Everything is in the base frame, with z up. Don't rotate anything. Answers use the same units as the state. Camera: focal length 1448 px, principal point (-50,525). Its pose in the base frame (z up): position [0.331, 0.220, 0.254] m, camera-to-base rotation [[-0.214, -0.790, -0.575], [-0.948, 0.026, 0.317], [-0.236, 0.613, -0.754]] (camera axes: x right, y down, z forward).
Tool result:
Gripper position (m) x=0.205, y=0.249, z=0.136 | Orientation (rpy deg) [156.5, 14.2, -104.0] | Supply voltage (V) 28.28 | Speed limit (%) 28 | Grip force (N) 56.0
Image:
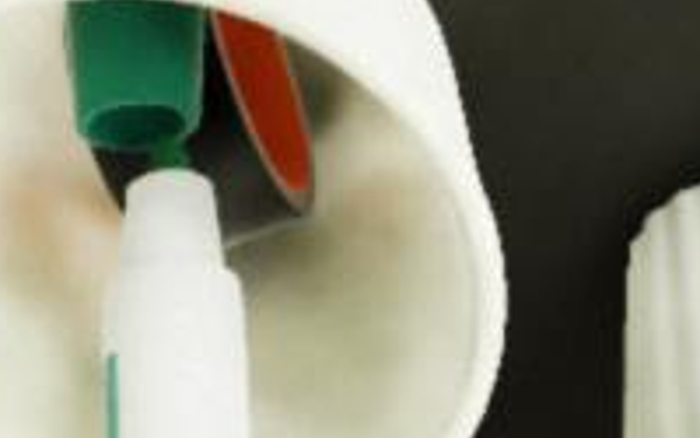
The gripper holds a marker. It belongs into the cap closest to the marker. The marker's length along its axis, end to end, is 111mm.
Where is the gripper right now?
x=0.205, y=0.249, z=0.136
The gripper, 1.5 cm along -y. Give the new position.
x=0.205, y=0.234, z=0.136
